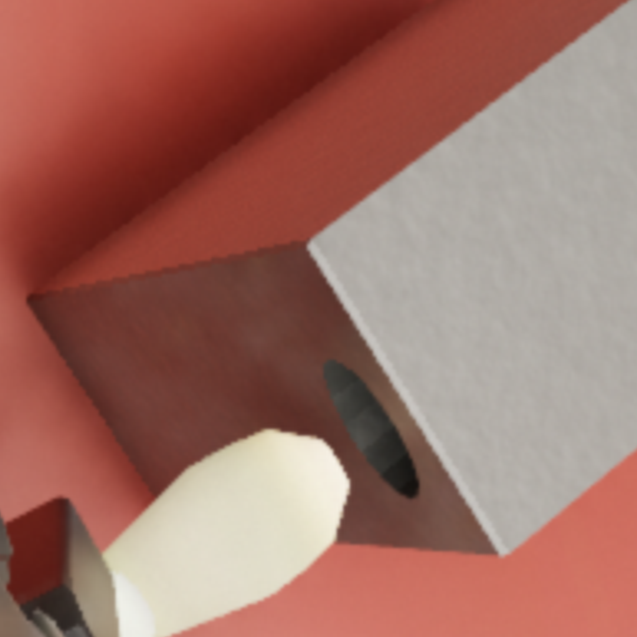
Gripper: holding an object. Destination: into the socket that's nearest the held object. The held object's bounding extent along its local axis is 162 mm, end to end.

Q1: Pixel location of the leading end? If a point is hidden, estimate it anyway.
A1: x=334, y=463
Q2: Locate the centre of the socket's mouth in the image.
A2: x=371, y=429
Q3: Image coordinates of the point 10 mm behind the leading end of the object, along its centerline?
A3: x=218, y=539
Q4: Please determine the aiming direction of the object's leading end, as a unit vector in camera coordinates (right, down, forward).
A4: [0.84, -0.54, 0.10]
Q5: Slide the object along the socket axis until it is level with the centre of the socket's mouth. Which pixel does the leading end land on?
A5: x=373, y=432
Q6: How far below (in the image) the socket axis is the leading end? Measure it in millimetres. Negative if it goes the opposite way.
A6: 0.2
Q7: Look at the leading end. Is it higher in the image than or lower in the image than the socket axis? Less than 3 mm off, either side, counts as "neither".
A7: neither
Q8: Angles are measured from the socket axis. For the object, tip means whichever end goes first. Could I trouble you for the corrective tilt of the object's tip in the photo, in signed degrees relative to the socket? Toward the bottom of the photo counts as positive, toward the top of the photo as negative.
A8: -5°
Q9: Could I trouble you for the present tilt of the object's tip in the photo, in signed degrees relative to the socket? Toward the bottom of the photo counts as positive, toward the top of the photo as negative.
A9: +5°
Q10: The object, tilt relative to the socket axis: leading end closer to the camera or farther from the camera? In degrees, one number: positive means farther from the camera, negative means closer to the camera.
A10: -9
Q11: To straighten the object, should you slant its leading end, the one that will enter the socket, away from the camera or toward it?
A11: away
